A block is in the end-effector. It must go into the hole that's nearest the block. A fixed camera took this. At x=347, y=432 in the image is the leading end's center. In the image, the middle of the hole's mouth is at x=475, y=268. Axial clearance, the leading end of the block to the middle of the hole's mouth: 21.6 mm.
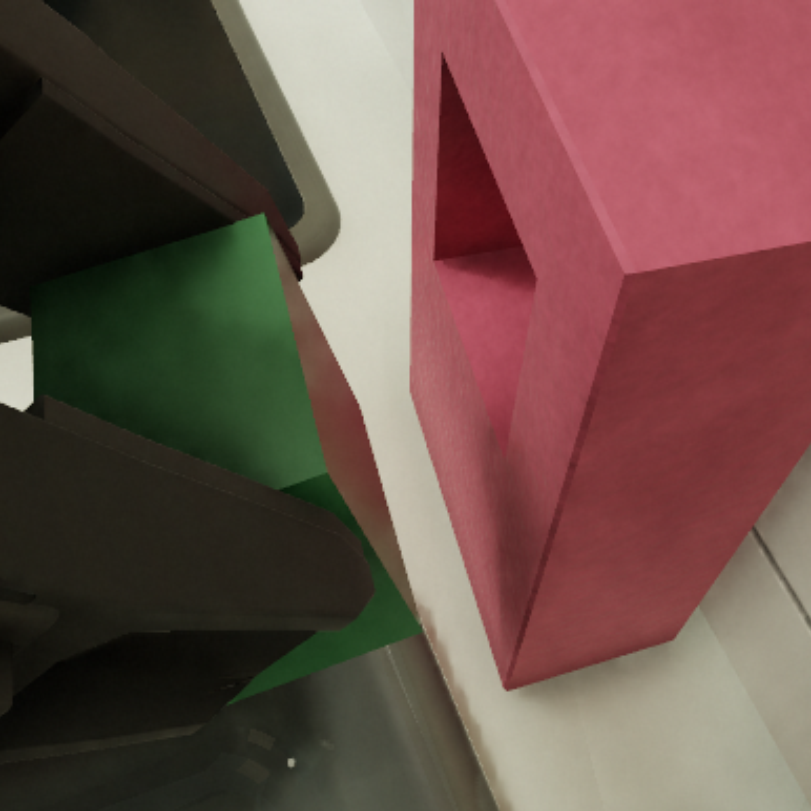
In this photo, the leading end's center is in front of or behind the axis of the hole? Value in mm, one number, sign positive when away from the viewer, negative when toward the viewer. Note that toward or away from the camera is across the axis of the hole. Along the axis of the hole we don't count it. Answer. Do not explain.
-12
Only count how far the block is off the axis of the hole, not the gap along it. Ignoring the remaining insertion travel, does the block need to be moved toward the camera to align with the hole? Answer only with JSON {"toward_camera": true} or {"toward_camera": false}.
{"toward_camera": false}
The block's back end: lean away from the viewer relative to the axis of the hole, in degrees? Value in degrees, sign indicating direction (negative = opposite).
+10
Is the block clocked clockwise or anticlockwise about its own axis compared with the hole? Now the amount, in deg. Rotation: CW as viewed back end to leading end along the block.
Anticlockwise, 6 degrees
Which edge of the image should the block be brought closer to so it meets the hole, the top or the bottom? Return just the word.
top
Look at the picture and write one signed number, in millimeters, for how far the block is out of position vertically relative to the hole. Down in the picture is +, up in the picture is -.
+17 mm
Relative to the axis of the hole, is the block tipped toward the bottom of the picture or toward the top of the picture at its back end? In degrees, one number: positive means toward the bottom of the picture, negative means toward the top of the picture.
+8
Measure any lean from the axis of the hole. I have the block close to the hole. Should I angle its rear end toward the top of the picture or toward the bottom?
Top
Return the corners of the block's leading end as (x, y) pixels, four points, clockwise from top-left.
x=264, y=212, x=360, y=408, x=423, y=631, x=327, y=472
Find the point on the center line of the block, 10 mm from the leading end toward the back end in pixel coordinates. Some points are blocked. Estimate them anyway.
x=264, y=461
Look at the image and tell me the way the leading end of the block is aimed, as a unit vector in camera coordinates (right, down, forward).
[0.94, -0.33, 0.11]
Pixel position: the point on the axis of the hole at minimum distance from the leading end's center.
x=310, y=296
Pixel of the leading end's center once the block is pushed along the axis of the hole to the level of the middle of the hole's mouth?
x=522, y=395
